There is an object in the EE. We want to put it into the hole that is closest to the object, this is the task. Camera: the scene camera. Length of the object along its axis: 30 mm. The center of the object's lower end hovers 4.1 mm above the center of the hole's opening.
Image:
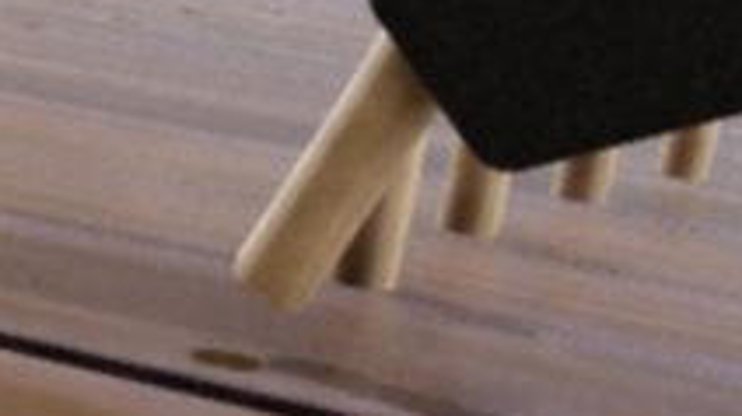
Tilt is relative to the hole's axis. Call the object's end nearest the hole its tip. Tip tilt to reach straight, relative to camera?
10° toward the camera.
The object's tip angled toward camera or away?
away
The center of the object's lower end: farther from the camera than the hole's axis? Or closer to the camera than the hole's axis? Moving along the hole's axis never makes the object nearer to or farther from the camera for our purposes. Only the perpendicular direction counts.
farther
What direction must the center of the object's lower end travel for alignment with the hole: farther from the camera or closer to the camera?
closer
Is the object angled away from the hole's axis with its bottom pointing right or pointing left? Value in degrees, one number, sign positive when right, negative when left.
-22
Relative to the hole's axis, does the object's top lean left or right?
right
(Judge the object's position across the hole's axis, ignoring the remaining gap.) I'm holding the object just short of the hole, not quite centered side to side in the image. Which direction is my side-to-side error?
Rightward.
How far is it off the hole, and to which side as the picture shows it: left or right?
1.5 mm to the right
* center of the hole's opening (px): (228, 360)
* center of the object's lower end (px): (265, 291)
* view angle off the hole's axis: 78°
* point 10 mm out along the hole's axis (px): (258, 208)
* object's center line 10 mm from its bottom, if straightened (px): (295, 140)
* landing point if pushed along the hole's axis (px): (253, 350)
